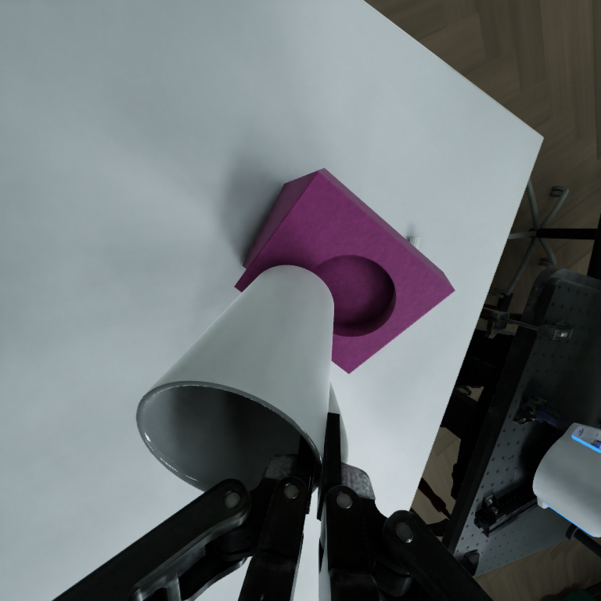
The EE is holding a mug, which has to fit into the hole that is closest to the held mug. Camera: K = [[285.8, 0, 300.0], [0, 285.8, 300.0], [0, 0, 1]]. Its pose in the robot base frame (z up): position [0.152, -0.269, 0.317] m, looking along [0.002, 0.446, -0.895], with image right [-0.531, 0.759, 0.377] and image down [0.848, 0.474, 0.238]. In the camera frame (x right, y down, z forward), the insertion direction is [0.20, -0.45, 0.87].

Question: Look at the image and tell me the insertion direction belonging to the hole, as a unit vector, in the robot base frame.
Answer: [-0.49, 0.33, -0.81]
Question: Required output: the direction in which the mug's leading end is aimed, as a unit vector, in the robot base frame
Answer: [-0.52, 0.30, -0.80]
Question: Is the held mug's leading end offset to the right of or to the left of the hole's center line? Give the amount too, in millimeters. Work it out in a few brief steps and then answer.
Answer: Leading end at [291, 304], hole at [348, 298]
Gap along the axis ≈ 10.3 mm
Pushed straight in, it lands at [293, 299]
Its miss has a component of 51.7 px left
Scale that way ≈ 1.22 px/mm
Offset = 51.7 / 1.22 = 42.4 mm
=> left, 42.4 mm
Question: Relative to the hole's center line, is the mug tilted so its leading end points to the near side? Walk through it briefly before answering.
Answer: Leading end at [291, 304]
50 mm back along its center line: [274, 342]
If it were straight, that would be at [273, 340]
The difference has a component of 2.4 px to the far side
At about 1.2 px/mm, that's 2.4 / 1.2 = 2.0 mm
Its rear end leans asin(2.0 / 50) = 2° that way, so its leading end points to the near side
=> yes
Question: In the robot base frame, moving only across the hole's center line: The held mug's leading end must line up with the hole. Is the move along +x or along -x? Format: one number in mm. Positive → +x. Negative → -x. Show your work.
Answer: Move right ≈ 42.5 mm, along [-0.25, 0.84, 0.49]
Move to the far side ≈ -15.6 mm, along [0.84, 0.44, -0.33]
x: 42.5 × -0.25 + -15.6 × 0.84 = -23.7 mm
=> -23.7
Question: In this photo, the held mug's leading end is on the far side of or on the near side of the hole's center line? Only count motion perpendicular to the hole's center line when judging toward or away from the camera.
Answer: far side
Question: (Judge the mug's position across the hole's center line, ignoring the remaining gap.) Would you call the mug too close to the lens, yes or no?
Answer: No
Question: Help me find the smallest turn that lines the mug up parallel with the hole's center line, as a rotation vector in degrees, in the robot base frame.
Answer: [1, -1, -1]
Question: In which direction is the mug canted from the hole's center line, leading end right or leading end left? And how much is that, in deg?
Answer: left, 1°
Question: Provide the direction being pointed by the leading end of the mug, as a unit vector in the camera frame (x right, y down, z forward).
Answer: [0.20, -0.49, 0.85]
